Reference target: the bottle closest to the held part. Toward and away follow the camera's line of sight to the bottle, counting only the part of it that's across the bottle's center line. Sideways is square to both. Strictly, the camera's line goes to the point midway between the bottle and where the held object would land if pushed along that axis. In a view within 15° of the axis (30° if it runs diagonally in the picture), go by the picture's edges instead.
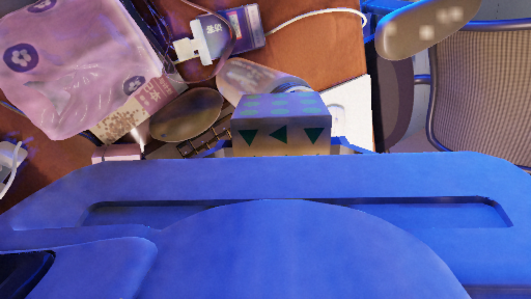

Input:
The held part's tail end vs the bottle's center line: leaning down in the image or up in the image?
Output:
Down
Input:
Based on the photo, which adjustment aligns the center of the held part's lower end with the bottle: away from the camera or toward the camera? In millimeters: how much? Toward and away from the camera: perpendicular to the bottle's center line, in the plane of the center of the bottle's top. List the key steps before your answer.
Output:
Leading end at (280,128), bottle at (297,116)
Gap along the axis ≈ 22.1 mm
Pushed straight on, it lands at (269,119)
Its miss has a component of 21.5 px toward the camera
Scale that way ≈ 0.95 px/mm
Offset = 21.5 / 0.95 = 22.6 mm
Final answer: Away, 22.6 mm
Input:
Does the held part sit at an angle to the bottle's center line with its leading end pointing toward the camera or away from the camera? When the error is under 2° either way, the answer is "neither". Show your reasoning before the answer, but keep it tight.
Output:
Leading end at (280,128)
30 mm back along its center line: (281,143)
If it were straight, that would be at (299,142)
The difference has a component of 11.6 px toward the camera
At about 1.15 px/mm, that's 11.6 / 1.15 = 10.1 mm
Its tail end leans asin(10.1 / 30) = 20° that way, so its leading end points away from the camera
Final answer: Away
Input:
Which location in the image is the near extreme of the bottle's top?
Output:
(276,101)
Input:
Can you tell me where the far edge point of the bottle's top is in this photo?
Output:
(316,130)
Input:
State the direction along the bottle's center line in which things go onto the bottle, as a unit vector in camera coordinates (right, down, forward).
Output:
[-0.38, -0.41, 0.83]
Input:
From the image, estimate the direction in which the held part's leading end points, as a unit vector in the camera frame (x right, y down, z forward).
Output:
[0.05, -0.44, 0.90]
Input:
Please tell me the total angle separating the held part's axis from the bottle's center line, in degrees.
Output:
25°
